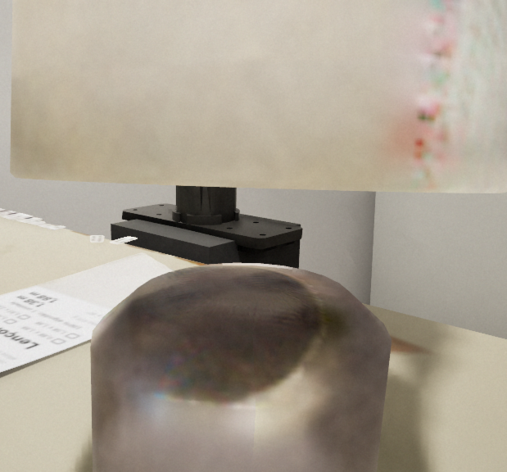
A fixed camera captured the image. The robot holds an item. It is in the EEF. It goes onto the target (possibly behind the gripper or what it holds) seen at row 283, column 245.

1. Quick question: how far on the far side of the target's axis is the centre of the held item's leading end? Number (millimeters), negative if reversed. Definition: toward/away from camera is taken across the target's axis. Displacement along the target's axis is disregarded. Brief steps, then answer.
Lower end at [256, 183], target at [245, 283]
Gap along the axis ≈ 23.4 mm
Pushed straight on, it lands at [253, 273]
Its miss has a component of 9.7 px away from the camera
Scale that way ≈ 1.17 px/mm
Offset = 9.7 / 1.17 = 8.3 mm
Answer: 8.3
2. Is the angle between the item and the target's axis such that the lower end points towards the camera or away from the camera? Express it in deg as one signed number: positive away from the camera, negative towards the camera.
-7
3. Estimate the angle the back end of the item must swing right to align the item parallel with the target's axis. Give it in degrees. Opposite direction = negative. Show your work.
Lower end at [256, 183]
30 mm back along its center line: [261, 60]
If it were straight, that would be at [259, 58]
The difference has a component of 1.7 px right
At about 4.18 px/mm, that's 1.7 / 4.18 = 0.4 mm
Its back end leans asin(0.4 / 30) = 1° that way, so its lower end points left
Answer: -1
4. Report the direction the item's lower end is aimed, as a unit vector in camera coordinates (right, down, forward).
[-0.03, 0.99, 0.10]
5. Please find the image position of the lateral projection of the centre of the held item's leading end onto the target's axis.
[247, 188]
